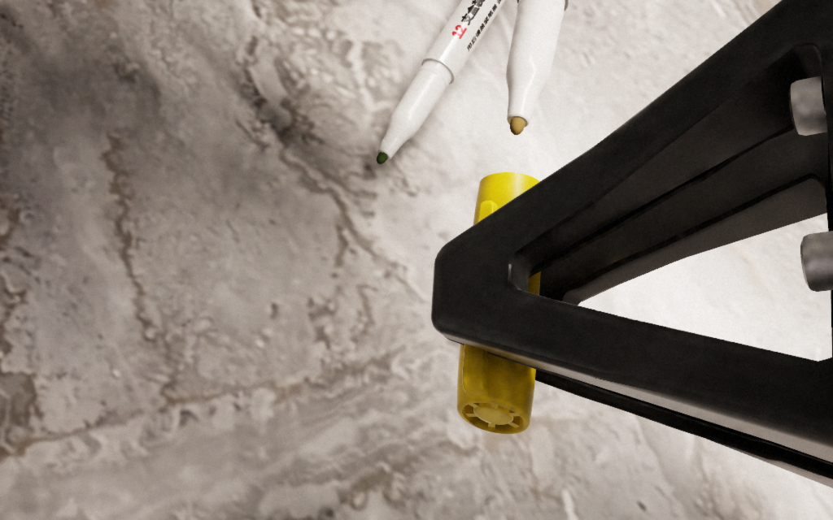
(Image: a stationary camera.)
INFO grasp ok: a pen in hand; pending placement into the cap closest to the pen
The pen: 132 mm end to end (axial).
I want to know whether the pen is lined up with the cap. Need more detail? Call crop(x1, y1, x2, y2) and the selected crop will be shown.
crop(380, 0, 640, 260)
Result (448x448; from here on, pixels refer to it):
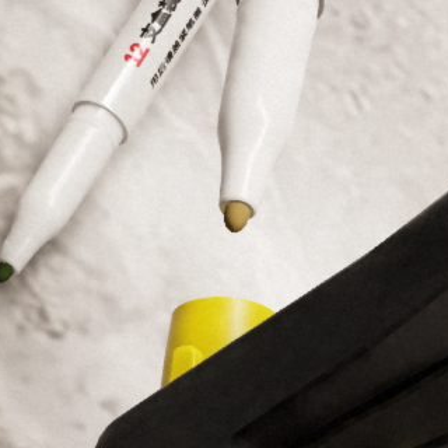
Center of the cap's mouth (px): (226, 319)
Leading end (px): (233, 231)
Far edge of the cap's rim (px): (224, 338)
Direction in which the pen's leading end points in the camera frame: [-0.21, 0.85, -0.49]
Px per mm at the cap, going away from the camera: 4.1
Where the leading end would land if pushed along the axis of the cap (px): (226, 319)
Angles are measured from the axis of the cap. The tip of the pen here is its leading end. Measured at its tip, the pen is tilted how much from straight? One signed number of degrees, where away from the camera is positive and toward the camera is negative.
-11°
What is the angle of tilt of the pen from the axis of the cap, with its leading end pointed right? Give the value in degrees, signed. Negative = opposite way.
-6
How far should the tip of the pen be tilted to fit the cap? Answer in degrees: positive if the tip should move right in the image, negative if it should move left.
+6°
